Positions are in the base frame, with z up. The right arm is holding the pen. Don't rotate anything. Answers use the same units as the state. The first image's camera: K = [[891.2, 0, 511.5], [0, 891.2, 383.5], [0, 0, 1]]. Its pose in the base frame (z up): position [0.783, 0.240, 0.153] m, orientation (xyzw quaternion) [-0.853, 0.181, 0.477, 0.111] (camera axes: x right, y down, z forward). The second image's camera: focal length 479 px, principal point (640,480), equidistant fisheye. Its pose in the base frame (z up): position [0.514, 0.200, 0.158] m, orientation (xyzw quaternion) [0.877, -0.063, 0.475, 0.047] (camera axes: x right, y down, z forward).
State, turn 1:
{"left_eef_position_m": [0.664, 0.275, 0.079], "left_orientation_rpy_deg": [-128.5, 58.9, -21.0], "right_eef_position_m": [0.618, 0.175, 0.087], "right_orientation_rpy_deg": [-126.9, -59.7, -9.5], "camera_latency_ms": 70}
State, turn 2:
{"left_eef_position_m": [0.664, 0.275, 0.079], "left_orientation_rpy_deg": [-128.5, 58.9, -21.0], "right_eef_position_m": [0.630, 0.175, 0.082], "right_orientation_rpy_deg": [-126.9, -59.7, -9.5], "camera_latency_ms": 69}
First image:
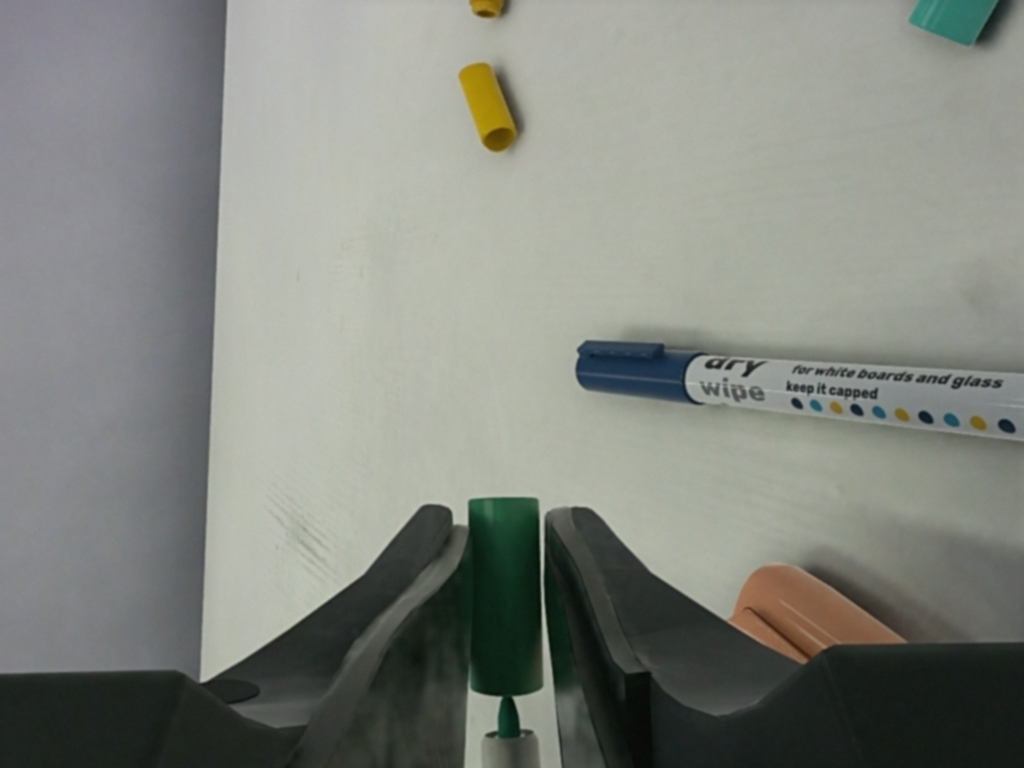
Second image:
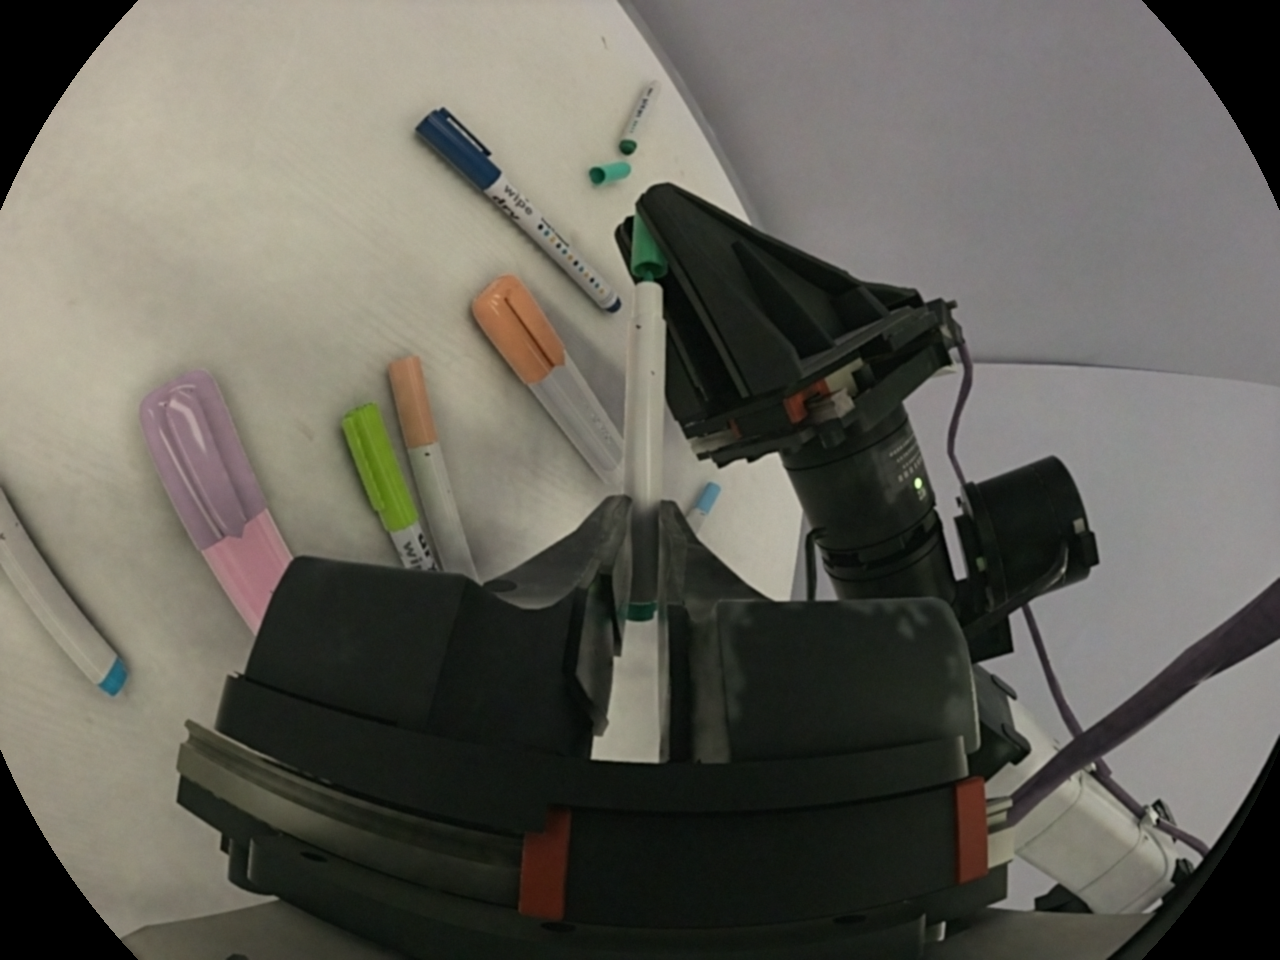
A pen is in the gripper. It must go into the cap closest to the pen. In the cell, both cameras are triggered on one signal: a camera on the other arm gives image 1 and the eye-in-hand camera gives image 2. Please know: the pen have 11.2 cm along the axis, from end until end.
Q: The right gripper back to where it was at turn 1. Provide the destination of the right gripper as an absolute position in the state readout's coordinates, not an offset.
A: [0.618, 0.175, 0.087]

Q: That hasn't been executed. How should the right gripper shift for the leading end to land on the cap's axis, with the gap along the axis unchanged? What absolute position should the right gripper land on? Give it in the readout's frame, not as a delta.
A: [0.630, 0.175, 0.082]
